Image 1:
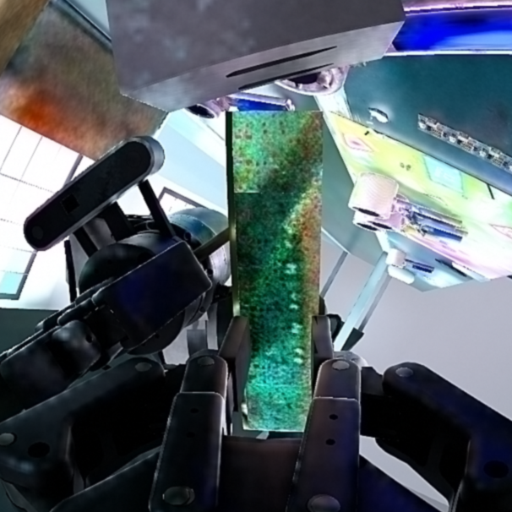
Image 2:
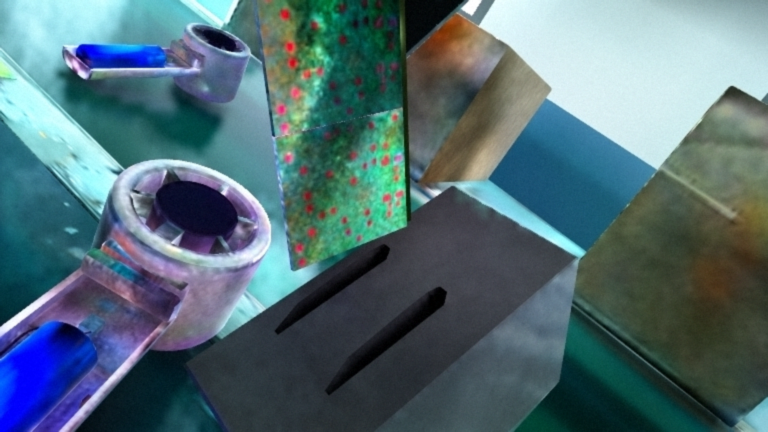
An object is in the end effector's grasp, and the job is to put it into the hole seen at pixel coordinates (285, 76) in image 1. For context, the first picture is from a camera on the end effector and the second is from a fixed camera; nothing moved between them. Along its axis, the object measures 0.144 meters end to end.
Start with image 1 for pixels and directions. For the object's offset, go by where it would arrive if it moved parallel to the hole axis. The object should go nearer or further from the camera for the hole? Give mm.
Further, 2.6 mm.
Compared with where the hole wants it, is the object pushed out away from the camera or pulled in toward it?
Pulled in
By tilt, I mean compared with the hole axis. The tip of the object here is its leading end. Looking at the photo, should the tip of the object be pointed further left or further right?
It should be pointed further left.
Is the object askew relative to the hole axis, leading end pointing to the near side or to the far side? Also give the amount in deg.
10.9° to the near side
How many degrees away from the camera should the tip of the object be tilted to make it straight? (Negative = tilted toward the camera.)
10.9°
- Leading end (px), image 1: x=273, y=110
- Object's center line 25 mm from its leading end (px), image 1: x=273, y=182
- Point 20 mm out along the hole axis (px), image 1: x=298, y=130
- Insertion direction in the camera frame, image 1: [-0.24, -0.97, -0.09]
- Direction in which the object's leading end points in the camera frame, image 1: [0.00, -0.96, -0.28]
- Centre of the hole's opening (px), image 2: x=333, y=285
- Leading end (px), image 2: x=354, y=242
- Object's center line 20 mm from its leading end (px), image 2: x=348, y=157
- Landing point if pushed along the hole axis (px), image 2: x=362, y=276
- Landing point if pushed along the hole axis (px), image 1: x=265, y=79
